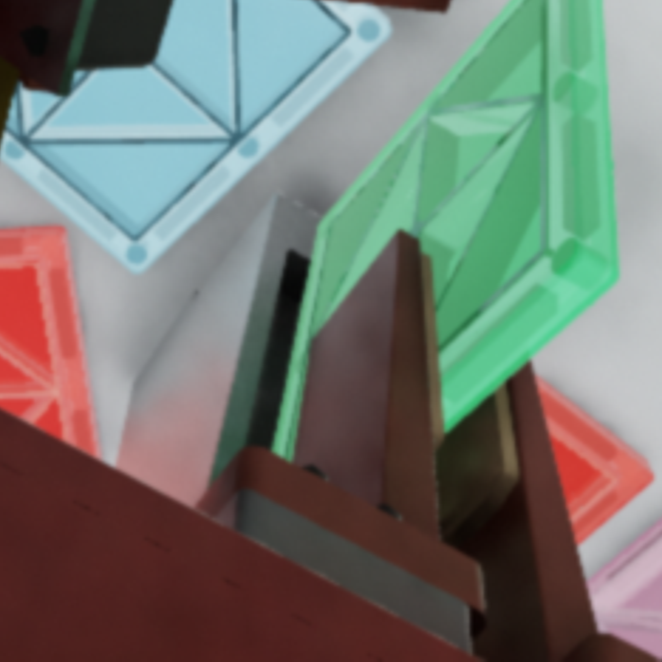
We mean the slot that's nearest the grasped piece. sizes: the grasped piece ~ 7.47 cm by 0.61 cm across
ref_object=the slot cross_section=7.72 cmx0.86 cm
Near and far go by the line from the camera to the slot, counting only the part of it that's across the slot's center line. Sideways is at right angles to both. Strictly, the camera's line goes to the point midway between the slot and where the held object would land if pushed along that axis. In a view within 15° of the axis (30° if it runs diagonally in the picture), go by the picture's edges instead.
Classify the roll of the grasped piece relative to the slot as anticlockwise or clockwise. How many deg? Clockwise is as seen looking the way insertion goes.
Anticlockwise, 1°

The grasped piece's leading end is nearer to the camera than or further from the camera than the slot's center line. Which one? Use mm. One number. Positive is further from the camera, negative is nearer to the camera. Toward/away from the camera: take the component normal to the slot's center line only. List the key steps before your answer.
Leading end at (303, 377), slot at (279, 402)
Gap along the axis ≈ 3.0 mm
Pushed straight in, it lands at (293, 388)
Its miss has a component of 20.4 px further from the camera
Scale that way ≈ 3.88 px/mm
Offset = 20.4 / 3.88 = 5.3 mm
Answer: 5.3

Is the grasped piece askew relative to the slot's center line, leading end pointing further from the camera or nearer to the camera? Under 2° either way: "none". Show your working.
Leading end at (303, 377)
50 mm back along its center line: (481, 192)
If it were straight, that would be at (482, 177)
The difference has a component of 11.4 px nearer to the camera
At about 3.28 px/mm, that's 11.4 / 3.28 = 3.5 mm
Its rear end leans asin(3.5 / 50) = 4° that way, so its leading end points further from the camera
Answer: Further

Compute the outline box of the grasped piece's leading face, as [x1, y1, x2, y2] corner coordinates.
[249, 225, 344, 573]

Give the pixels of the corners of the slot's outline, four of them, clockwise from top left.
(287, 247), (326, 269), (267, 608), (215, 580)

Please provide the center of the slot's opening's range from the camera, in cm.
22.6 cm

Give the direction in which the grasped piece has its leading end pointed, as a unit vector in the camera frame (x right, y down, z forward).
[-0.43, 0.65, 0.62]

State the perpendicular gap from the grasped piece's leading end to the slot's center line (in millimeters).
5.3 mm
